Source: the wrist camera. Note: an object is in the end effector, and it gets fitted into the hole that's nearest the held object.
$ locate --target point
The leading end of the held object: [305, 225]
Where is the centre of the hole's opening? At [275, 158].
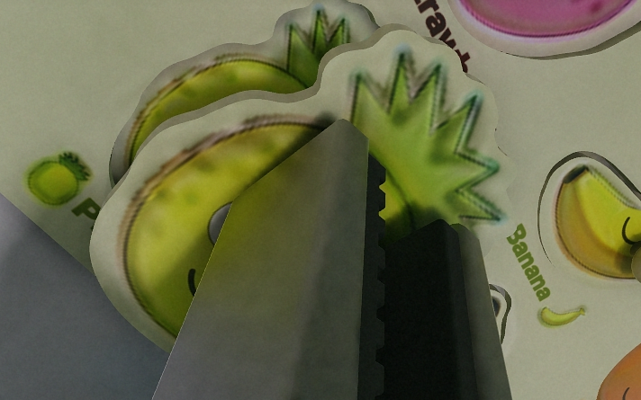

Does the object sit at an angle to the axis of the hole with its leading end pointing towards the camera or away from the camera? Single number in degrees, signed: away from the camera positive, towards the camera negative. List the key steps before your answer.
If it were straight, the object would be seen about 32° from end-on
It's seen about 35° from end-on
Its tail end leans 35 - 32 = 3° away from the camera, so its leading end points towards the camera
=> -3

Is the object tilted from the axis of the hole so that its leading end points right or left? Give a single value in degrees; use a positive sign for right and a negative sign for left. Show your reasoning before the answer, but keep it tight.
Leading end at [305, 225]
10 mm back along its center line: [313, 267]
If it were straight, that would be at [319, 261]
The difference has a component of 7.2 px left
At about 7.42 px/mm, that's 7.2 / 7.42 = 1.0 mm
Its tail end leans asin(1.0 / 10) = 6° that way, so its leading end points right
=> 6
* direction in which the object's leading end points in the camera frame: [-0.10, -0.55, 0.83]
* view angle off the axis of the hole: 23 degrees
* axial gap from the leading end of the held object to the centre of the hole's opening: 28.8 mm
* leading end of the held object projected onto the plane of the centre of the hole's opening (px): [278, 155]
